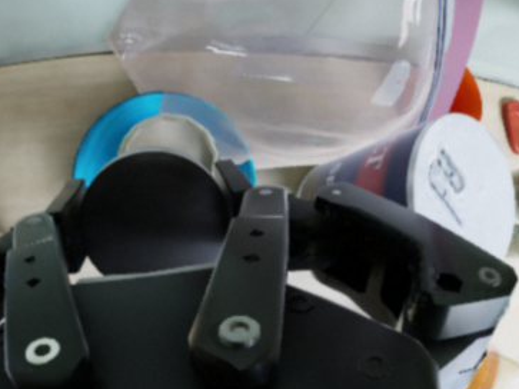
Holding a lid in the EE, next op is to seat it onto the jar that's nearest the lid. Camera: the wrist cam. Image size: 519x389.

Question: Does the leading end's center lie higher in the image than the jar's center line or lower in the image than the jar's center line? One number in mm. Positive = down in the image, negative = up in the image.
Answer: 26.0

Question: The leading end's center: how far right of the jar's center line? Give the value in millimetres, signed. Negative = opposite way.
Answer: -6.9

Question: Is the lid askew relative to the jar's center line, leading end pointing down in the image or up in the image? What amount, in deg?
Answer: 20° up

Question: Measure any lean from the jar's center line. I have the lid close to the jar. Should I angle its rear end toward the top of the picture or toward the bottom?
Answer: Top

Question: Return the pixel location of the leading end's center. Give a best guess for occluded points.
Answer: (154, 216)

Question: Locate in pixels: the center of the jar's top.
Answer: (170, 159)

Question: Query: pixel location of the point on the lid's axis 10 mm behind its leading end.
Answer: (153, 225)

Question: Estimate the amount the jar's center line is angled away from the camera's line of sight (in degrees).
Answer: 11

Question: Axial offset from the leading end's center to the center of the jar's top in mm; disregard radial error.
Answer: Hard to tell when looking along the axis: roughly 14 to 31 mm. A side view would settle it.

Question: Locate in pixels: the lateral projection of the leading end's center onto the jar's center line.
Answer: (173, 144)

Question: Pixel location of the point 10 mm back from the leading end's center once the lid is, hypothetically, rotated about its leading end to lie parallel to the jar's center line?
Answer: (154, 215)

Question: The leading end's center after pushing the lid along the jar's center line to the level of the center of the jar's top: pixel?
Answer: (154, 218)
